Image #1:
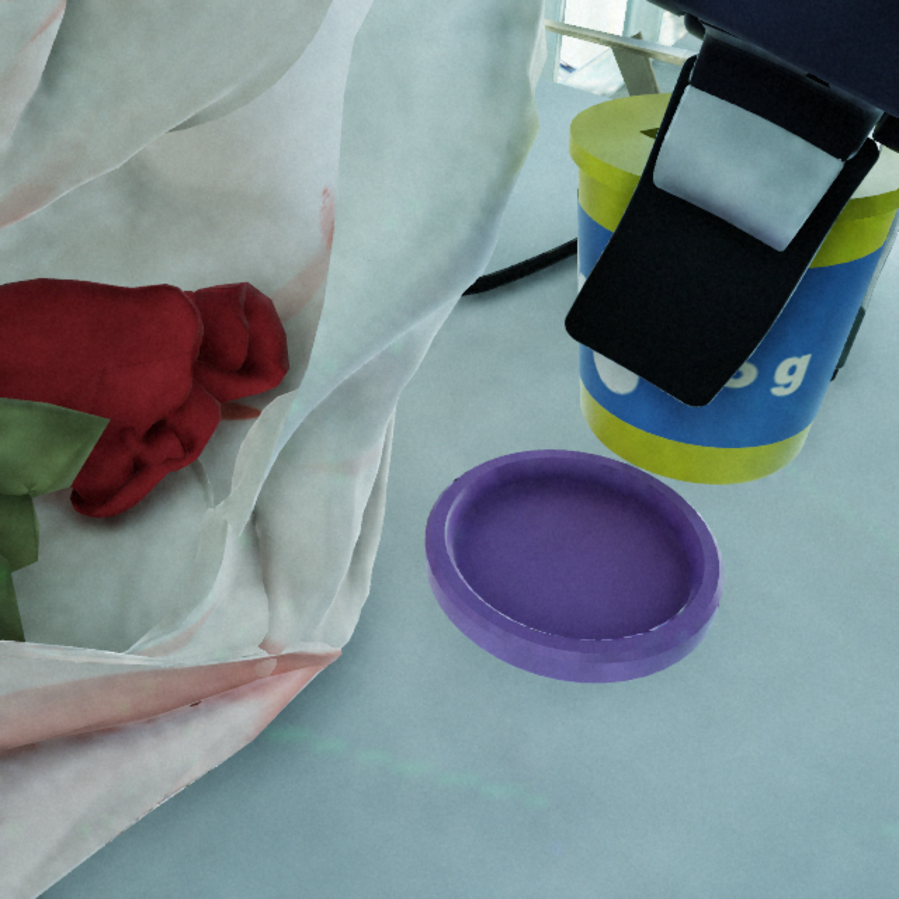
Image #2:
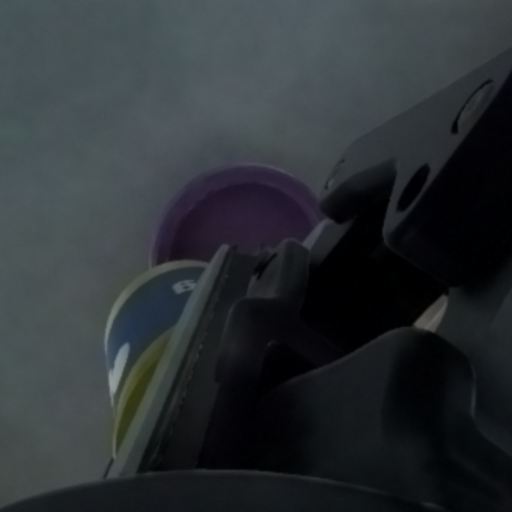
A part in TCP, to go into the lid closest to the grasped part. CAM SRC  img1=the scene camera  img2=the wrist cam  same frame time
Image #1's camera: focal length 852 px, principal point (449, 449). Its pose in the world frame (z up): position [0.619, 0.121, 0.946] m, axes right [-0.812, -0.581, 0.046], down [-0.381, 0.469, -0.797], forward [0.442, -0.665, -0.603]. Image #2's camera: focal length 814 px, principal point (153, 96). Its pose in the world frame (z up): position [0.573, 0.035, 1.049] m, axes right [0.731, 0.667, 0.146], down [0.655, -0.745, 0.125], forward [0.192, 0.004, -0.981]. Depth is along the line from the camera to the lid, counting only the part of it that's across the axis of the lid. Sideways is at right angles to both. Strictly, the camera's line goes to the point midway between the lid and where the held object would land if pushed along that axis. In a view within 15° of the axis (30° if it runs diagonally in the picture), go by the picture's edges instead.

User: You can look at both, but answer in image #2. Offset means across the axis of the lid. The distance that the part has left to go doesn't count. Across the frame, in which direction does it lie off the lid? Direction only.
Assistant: left
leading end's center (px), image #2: (181, 334)
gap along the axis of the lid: 16.4 mm
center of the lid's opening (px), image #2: (248, 263)
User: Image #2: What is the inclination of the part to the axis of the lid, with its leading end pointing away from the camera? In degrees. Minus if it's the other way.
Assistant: -1
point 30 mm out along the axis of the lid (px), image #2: (282, 306)
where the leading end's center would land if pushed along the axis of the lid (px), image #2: (170, 308)
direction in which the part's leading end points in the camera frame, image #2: [-0.17, -0.13, 0.98]
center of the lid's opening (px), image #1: (573, 537)
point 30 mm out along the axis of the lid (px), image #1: (599, 389)
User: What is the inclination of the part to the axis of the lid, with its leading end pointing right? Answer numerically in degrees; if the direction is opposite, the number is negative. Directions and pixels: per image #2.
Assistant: -1
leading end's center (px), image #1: (688, 417)
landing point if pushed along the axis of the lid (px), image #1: (669, 490)
